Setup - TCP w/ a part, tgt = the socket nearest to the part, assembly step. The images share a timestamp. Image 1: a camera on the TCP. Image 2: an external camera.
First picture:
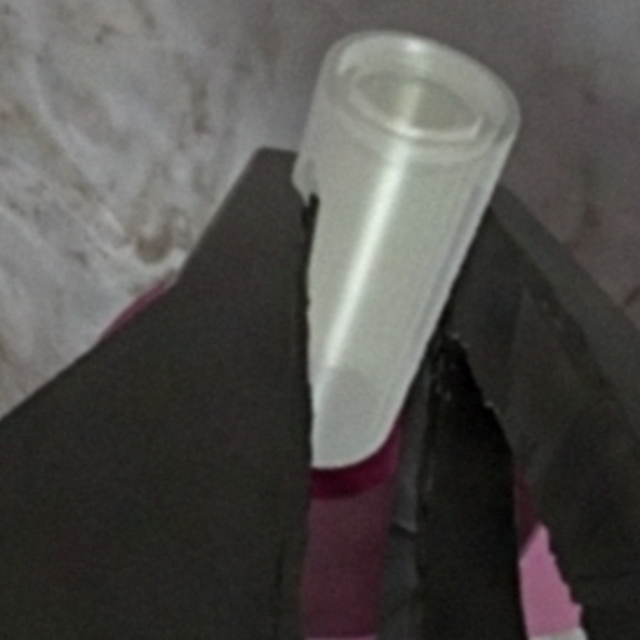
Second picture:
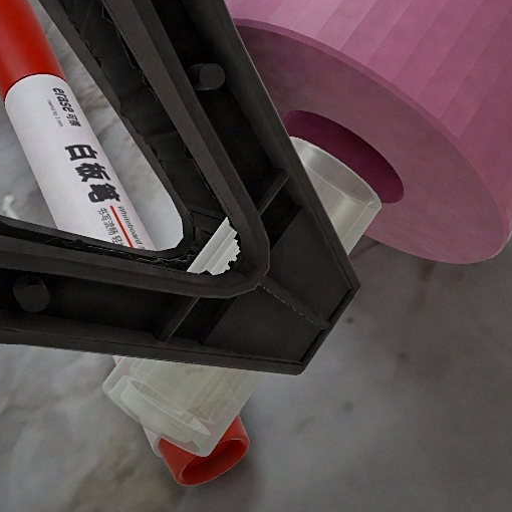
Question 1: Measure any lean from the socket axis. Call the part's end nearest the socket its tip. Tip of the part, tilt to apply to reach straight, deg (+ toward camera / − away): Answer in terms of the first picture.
-2°
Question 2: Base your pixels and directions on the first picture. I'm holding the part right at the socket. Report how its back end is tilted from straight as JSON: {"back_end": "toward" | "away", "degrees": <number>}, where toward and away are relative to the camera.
{"back_end": "away", "degrees": 2}
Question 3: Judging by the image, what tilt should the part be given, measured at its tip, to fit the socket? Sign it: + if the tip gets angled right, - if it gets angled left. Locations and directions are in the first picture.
7°
